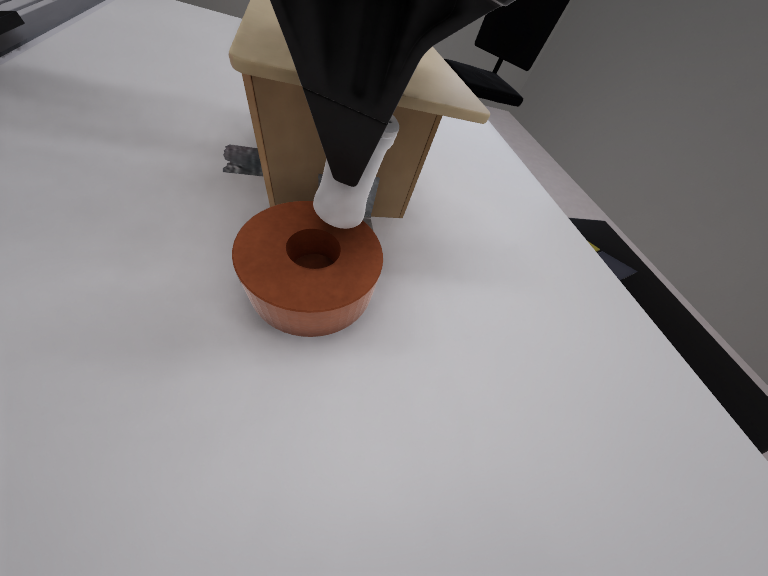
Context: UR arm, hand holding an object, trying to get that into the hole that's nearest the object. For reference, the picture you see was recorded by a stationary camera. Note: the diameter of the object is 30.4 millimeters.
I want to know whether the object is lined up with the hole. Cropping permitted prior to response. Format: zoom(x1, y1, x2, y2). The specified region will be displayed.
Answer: zoom(200, 130, 370, 300)
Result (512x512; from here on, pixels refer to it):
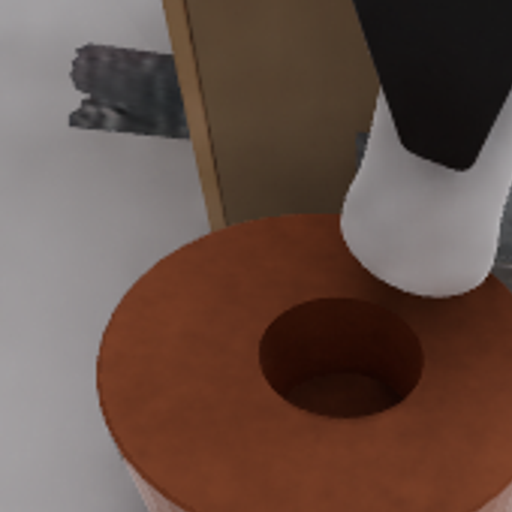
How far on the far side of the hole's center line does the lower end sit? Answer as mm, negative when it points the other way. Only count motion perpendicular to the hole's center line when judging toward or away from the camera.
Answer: 17.6
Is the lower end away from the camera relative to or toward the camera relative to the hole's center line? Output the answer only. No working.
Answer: Away
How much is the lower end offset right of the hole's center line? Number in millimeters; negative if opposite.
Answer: 13.6
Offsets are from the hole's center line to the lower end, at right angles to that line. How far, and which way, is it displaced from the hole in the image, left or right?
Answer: 13.6 mm right
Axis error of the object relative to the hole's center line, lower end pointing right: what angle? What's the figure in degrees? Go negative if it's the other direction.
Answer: -9
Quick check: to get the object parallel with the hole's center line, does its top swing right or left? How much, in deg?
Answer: 9 degrees left
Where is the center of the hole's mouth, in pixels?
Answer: (343, 354)
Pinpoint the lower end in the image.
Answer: (417, 244)
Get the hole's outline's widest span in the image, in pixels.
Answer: 165
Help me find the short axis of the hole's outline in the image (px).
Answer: 120
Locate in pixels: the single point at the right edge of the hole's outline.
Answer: (423, 360)
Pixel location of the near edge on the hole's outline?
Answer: (339, 418)
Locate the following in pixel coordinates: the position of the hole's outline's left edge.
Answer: (259, 347)
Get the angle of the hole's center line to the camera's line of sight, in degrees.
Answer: 41
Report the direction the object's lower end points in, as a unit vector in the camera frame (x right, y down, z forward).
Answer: [-0.38, 0.51, 0.77]
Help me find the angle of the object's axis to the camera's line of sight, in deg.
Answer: 51
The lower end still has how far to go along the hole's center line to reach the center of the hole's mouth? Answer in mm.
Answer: 14.8 mm
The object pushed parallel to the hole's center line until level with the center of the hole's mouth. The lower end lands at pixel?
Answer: (412, 298)
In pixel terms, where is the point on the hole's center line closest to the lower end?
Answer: (342, 300)
